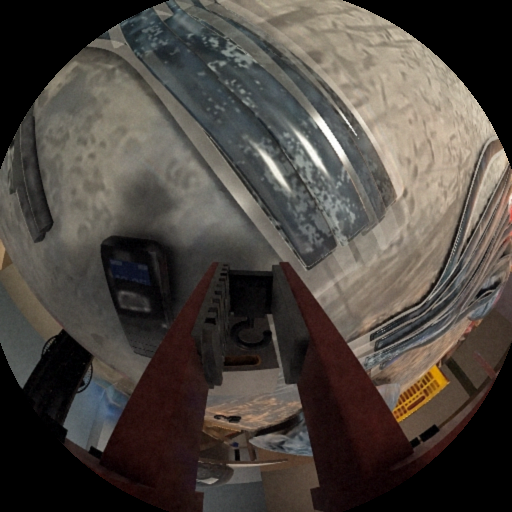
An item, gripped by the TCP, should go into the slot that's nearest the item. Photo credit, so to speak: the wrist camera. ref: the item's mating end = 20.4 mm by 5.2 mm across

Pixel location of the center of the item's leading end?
x=250, y=349

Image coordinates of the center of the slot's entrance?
x=239, y=360

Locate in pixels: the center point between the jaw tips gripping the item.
x=250, y=285

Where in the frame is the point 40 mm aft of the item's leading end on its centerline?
x=250, y=281

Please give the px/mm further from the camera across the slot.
1.4

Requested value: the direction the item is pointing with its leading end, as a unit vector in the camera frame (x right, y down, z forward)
[-0.01, 0.93, 0.37]

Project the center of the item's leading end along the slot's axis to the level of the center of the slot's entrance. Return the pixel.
x=251, y=366

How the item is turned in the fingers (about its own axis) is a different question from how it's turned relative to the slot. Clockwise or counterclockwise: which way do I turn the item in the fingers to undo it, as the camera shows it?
counterclockwise

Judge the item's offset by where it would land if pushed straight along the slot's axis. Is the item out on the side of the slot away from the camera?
No

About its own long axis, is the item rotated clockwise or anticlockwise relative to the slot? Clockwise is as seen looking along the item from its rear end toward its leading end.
Clockwise

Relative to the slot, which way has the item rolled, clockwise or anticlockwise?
Clockwise

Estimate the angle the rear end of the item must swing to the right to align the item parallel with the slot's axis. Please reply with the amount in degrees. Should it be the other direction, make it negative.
0
